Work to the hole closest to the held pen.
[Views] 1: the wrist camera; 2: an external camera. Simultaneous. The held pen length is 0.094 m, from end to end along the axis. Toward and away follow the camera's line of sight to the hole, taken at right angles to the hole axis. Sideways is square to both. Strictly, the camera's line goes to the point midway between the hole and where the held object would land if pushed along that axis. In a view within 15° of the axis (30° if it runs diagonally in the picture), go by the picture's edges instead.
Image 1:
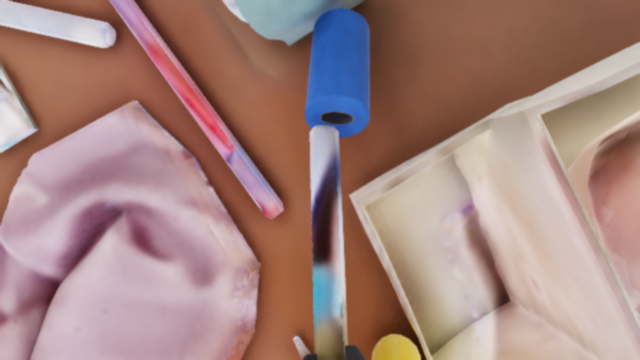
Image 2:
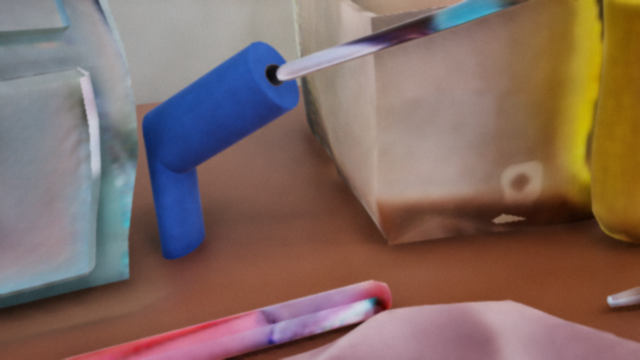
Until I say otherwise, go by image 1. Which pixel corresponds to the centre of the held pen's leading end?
(323, 127)
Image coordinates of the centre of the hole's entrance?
(337, 118)
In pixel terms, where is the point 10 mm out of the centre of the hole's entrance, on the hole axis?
(335, 143)
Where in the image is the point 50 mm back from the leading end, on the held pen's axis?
(328, 292)
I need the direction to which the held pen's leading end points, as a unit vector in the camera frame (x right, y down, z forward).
[-0.02, -0.94, 0.33]
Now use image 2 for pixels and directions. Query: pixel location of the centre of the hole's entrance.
(275, 74)
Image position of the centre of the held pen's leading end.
(280, 74)
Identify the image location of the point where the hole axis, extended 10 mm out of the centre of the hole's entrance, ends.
(304, 56)
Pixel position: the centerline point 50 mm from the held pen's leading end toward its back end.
(465, 9)
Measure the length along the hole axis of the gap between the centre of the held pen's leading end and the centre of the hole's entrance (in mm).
3.4 mm
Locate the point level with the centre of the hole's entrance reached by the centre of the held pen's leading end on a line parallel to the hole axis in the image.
(270, 80)
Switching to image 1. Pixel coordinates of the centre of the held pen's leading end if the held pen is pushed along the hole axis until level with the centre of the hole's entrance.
(324, 118)
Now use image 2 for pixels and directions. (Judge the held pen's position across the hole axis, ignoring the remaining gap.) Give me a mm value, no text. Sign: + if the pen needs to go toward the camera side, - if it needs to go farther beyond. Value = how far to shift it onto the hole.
-4.0
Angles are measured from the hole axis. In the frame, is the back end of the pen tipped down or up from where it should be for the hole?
down
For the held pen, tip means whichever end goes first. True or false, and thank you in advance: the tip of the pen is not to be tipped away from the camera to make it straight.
False
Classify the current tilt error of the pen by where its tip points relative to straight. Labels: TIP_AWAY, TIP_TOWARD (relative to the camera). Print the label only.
TIP_TOWARD
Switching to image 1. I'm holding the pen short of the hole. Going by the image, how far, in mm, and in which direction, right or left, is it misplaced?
4.0 mm, left
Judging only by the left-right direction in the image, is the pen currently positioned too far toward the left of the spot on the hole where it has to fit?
Yes
